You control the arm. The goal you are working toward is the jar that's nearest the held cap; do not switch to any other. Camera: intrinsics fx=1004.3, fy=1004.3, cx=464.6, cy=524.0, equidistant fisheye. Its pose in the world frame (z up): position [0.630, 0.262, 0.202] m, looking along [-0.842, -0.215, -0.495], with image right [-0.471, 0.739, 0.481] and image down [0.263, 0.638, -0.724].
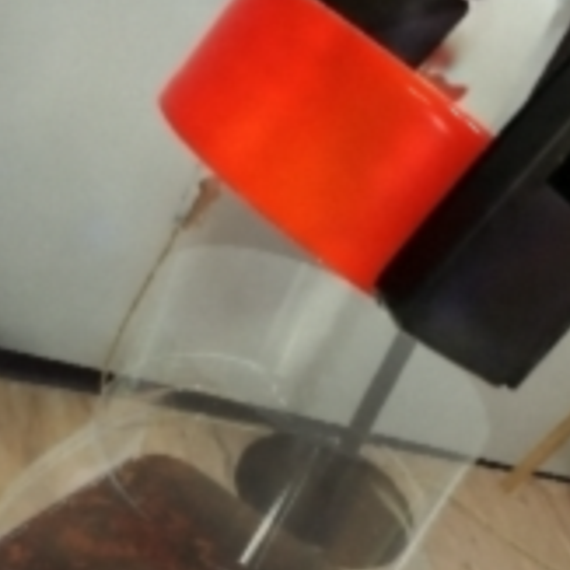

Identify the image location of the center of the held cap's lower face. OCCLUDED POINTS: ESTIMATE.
(328, 218)

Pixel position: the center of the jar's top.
(328, 344)

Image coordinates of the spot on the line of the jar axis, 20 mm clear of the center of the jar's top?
(396, 218)

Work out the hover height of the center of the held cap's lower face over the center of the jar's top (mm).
14 mm

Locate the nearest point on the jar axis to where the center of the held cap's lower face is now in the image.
(374, 257)

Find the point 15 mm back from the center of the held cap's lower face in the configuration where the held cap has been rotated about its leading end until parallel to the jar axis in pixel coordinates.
(379, 120)

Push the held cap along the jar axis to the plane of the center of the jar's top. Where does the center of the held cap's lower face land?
(285, 304)

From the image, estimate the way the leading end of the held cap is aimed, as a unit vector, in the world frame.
[0.22, -0.08, -0.97]

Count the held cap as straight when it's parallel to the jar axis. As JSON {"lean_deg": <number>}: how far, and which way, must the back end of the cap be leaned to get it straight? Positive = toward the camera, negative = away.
{"lean_deg": 9}

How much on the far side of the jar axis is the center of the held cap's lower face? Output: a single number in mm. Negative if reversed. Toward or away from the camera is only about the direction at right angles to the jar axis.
+6

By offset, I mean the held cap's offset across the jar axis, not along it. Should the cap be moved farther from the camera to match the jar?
No

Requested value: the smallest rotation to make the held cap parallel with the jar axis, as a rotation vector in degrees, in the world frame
[5, 13, 0]

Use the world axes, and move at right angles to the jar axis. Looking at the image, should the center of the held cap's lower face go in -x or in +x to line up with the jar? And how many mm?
+x, 1 mm

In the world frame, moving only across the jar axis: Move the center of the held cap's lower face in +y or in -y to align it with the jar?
+y

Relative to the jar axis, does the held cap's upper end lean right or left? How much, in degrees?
Right, 10°

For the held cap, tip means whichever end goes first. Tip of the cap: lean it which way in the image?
Right
